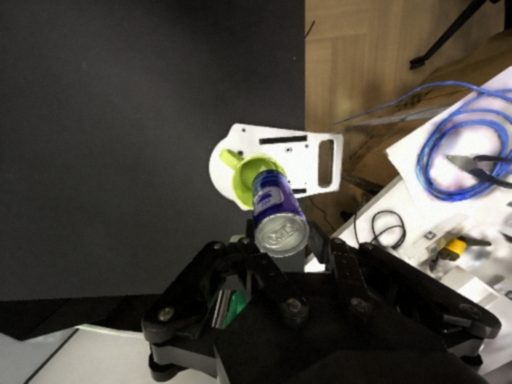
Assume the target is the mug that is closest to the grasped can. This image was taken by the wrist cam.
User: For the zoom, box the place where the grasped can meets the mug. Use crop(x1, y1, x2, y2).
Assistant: crop(200, 100, 340, 240)
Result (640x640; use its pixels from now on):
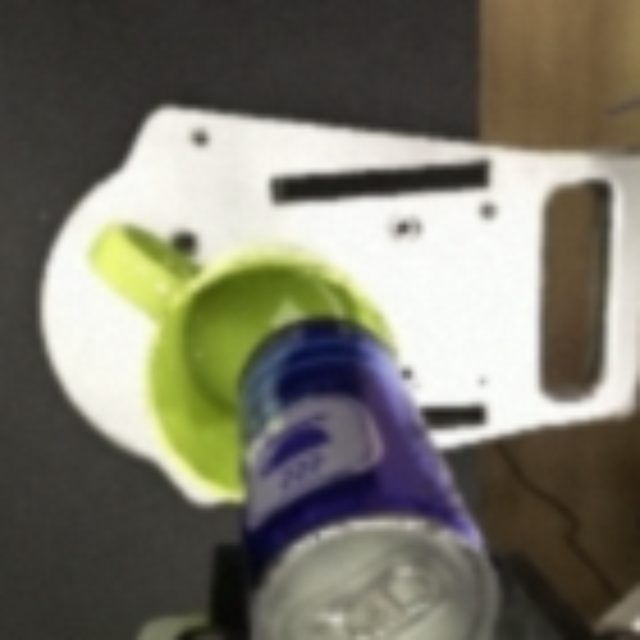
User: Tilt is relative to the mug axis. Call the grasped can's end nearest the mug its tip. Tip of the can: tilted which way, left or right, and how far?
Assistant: 3° to the left
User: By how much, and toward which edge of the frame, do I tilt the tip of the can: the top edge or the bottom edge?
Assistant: 12° toward the bottom edge
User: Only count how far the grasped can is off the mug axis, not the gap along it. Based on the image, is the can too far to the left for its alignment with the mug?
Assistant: No
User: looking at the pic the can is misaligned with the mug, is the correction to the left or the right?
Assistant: to the left
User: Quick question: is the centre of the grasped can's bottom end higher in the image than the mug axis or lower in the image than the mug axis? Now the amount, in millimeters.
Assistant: Higher, 1.3 mm
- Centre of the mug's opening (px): [272, 388]
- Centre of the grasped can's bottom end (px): [319, 393]
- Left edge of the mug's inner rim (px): [151, 387]
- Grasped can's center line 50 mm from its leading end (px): [339, 478]
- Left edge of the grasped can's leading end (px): [237, 394]
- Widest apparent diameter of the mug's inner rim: 242 px
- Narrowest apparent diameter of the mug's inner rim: 233 px
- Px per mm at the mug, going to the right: 3.0
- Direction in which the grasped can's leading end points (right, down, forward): [-0.03, -0.47, 0.88]
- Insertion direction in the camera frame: [0.02, -0.29, 0.96]
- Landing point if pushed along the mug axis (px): [317, 384]
